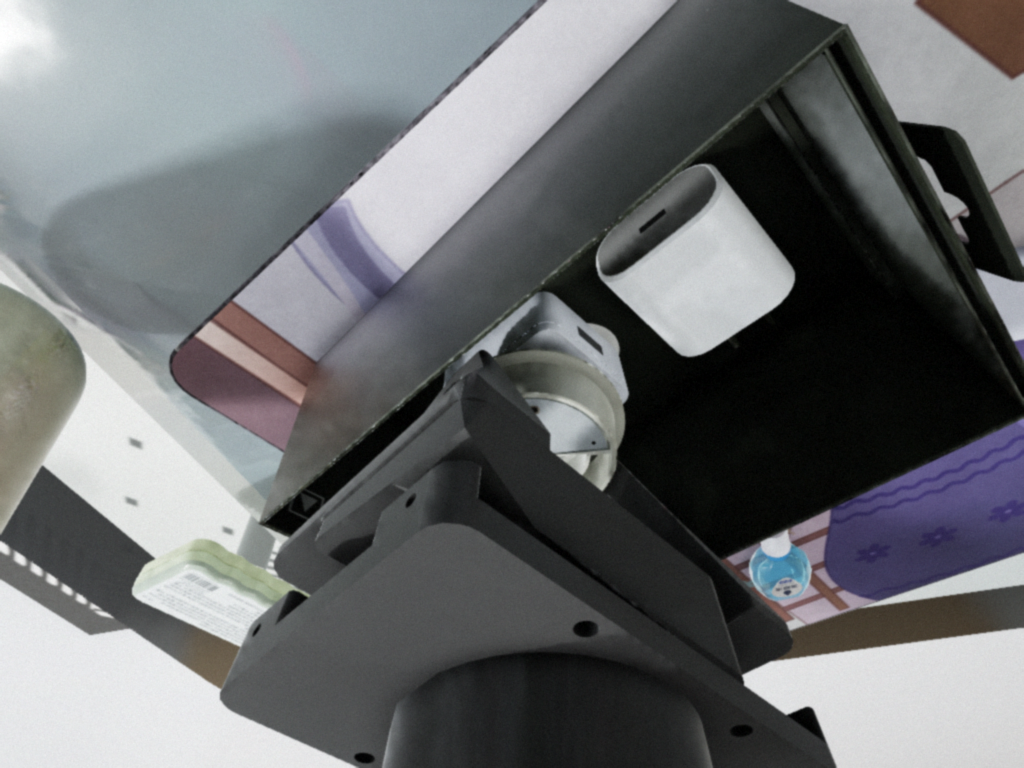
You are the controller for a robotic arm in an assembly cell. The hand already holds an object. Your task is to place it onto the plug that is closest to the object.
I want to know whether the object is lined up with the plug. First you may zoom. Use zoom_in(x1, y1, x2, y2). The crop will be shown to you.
zoom_in(380, 210, 700, 530)
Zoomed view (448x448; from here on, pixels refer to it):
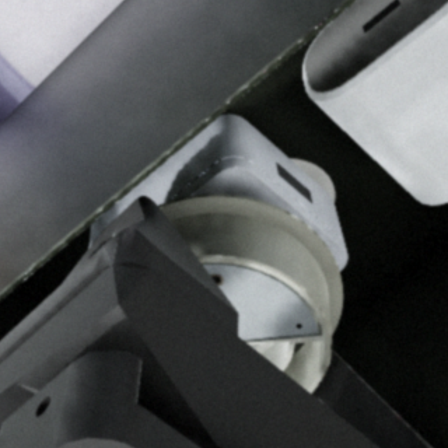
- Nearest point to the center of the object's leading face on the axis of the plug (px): [218, 303]
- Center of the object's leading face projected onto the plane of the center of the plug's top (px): [217, 266]
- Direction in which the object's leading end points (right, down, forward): [0.07, -0.57, 0.82]
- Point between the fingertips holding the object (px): [222, 292]
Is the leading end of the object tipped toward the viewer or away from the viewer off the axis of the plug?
Away
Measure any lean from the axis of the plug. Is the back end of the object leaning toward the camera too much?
Yes
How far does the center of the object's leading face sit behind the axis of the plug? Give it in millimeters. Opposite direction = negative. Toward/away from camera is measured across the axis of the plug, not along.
-2.8
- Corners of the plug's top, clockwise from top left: [74, 287], [235, 157], [359, 261], [200, 368]
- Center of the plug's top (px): [216, 274]
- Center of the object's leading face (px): [219, 295]
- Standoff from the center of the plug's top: 10.0 mm
